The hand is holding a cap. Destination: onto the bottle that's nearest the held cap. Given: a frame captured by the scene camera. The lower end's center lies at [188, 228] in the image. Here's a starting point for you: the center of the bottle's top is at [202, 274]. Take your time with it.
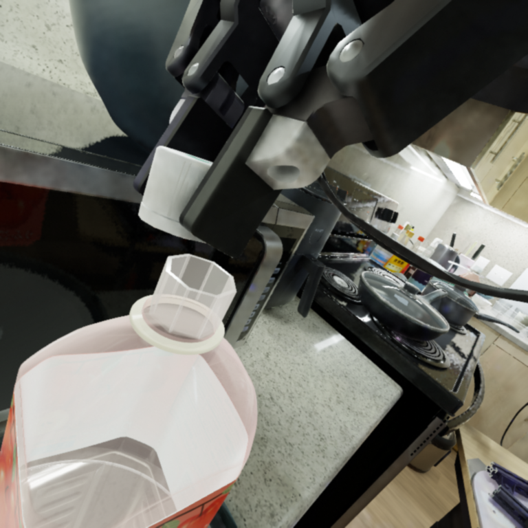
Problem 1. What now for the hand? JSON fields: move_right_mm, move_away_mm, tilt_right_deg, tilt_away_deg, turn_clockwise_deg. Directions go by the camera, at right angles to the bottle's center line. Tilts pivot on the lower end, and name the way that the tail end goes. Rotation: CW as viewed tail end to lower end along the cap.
{"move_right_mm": 10.1, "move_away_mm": -8.3, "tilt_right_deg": 6, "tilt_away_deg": -5, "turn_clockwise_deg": 0}

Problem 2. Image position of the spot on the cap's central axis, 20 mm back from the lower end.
[204, 170]

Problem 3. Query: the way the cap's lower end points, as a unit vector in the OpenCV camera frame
[-0.33, 0.90, 0.29]

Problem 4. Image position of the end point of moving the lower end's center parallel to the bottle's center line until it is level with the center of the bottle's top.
[178, 252]

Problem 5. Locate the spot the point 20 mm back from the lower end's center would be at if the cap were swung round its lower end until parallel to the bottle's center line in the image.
[210, 173]

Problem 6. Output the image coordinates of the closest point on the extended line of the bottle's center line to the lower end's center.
[213, 249]
